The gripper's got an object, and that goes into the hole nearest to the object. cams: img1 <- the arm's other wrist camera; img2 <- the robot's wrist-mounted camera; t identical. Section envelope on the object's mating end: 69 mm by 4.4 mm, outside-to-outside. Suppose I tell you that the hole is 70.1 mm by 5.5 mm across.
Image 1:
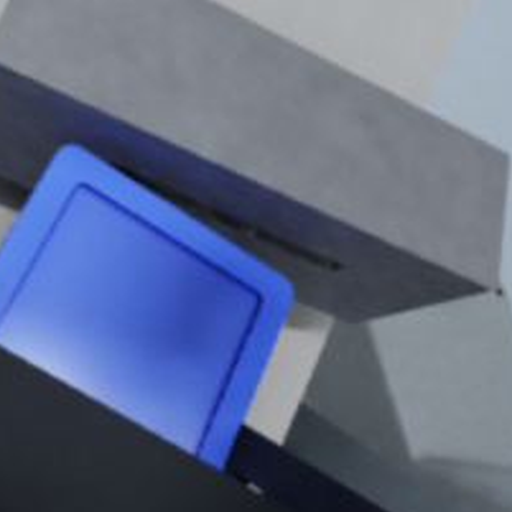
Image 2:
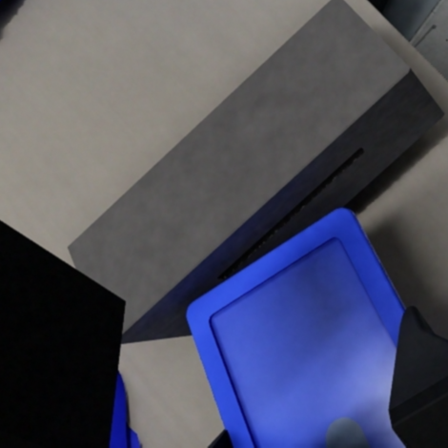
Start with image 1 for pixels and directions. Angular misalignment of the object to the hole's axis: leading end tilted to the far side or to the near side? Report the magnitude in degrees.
1.0 degrees to the far side
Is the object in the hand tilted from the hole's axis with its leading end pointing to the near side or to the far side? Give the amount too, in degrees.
1.0 degrees to the far side
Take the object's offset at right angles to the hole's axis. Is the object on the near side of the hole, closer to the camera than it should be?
Yes
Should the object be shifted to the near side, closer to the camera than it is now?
No
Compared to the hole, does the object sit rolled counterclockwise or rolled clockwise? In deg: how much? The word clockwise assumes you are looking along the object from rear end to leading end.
1.5 degrees clockwise
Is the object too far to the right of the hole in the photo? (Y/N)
N
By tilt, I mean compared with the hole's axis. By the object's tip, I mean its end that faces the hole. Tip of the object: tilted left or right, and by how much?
Right by 9.2°
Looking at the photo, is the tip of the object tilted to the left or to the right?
To the right.
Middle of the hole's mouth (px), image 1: (227,219)
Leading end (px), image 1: (183,216)
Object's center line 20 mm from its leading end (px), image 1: (149,284)
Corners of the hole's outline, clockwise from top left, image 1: (110,162), (345,266), (331,271), (103,171)
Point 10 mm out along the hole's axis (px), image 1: (218,253)
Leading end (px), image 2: (264,256)
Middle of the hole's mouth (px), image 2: (291,214)
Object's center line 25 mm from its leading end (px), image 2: (295,327)
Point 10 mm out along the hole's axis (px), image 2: (306,237)
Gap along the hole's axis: 7.4 mm
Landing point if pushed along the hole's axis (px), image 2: (254,239)
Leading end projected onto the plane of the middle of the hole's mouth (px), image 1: (190,190)
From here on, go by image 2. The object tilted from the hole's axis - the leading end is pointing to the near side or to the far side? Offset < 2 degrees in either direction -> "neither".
Near side
